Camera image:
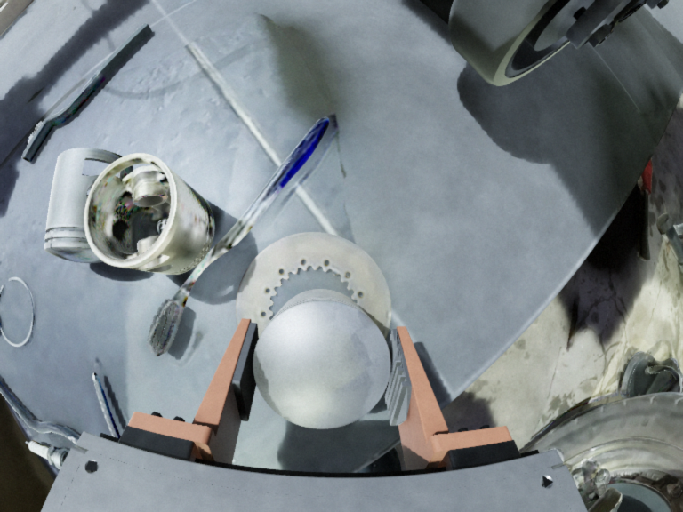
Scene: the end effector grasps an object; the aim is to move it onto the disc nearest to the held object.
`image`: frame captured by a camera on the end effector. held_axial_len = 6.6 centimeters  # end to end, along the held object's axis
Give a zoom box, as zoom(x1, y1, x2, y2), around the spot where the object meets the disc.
zoom(180, 132, 560, 512)
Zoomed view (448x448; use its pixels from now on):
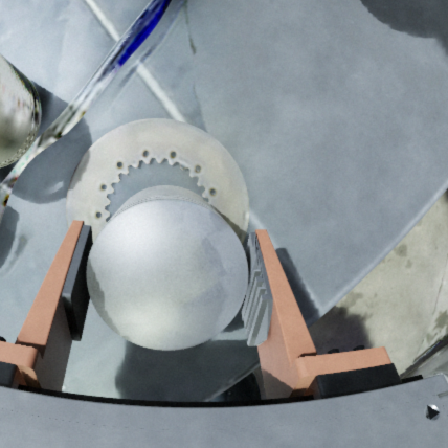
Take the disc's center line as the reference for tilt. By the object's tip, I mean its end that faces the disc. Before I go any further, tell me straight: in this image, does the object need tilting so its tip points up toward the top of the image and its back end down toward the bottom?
No
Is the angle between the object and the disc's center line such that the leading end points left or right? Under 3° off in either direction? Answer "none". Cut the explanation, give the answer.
none
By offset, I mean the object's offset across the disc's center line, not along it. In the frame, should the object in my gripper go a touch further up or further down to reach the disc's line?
up
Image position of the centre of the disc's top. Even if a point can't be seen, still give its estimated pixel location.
(157, 210)
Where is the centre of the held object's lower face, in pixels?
(166, 242)
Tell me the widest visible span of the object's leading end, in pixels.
114
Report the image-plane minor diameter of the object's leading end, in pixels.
109
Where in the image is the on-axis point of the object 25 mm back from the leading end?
(166, 254)
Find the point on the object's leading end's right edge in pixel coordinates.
(223, 241)
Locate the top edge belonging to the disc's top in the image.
(158, 117)
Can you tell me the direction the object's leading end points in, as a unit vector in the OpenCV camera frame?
[-0.07, 0.03, 1.00]
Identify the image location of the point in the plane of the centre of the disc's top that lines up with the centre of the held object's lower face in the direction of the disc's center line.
(166, 239)
